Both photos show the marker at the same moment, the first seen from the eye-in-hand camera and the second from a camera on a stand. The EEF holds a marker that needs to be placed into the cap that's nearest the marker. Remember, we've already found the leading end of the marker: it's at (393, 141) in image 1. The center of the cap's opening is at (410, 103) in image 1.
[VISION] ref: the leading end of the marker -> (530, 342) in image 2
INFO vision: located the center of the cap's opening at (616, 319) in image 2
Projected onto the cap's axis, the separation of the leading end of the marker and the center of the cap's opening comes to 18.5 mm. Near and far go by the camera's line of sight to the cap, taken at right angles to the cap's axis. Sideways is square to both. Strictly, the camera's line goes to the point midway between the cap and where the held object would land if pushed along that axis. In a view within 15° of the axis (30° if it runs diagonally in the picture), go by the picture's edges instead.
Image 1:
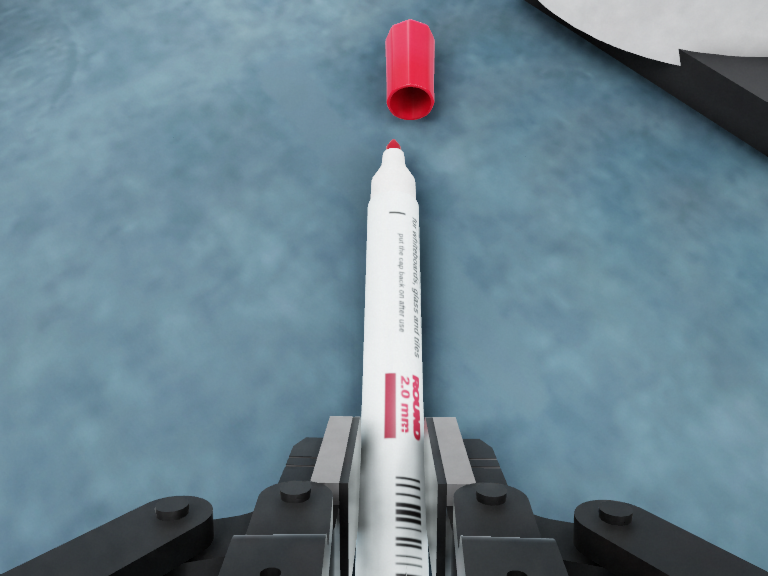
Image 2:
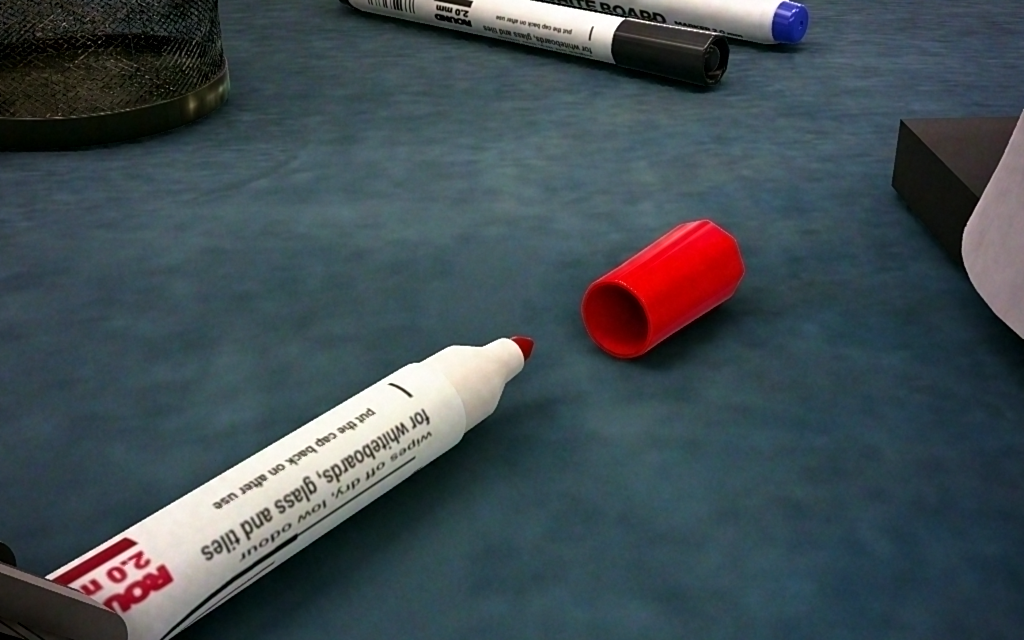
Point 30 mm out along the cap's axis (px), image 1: (410, 172)
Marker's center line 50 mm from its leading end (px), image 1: (393, 276)
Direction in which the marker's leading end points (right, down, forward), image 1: [0.01, -0.84, 0.55]
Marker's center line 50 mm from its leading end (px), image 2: (322, 474)
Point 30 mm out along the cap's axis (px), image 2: (513, 387)
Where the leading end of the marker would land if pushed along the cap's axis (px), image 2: (591, 303)
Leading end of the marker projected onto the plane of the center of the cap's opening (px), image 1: (394, 99)

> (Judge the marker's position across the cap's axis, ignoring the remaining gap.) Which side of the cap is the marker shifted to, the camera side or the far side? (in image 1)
The camera side, 1.6 mm.

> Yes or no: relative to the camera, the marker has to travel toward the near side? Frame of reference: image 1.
No

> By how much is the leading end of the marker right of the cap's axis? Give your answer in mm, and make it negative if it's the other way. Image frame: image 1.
-5.3

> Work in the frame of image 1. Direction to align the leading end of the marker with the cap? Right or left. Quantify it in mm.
Right, 5.3 mm
